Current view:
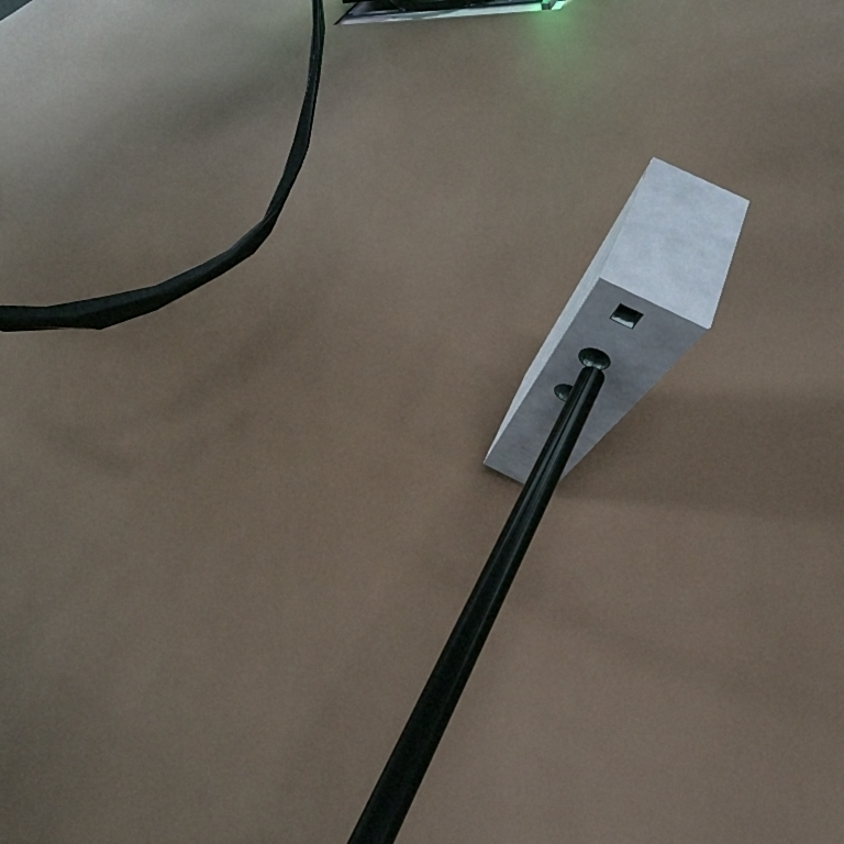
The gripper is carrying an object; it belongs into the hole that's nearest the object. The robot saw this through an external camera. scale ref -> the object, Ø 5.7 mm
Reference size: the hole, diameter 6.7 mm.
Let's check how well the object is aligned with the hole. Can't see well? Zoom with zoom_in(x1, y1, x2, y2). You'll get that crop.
zoom_in(470, 300, 670, 500)
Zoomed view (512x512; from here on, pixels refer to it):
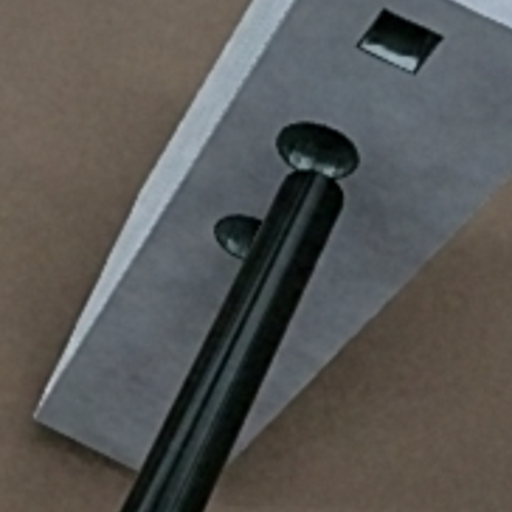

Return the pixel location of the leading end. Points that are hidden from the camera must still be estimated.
(312, 194)

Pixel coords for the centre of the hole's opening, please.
(317, 151)

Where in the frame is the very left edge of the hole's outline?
(280, 137)

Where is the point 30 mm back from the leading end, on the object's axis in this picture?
(197, 435)

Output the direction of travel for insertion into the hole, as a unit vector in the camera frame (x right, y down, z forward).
[0.43, -0.78, 0.46]

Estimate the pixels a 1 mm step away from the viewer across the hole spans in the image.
7.2

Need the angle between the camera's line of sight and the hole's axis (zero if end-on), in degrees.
51°

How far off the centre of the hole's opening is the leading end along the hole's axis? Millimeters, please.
2 mm

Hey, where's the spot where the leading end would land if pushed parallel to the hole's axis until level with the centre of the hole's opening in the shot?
(319, 177)

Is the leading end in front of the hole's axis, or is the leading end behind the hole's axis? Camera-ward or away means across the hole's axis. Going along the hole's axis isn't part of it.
behind

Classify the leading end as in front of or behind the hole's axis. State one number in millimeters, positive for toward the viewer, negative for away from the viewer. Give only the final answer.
-3

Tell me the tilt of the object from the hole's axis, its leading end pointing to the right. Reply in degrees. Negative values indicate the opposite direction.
2

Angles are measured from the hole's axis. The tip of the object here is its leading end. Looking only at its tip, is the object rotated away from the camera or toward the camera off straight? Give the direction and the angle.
Away from the camera, 8°
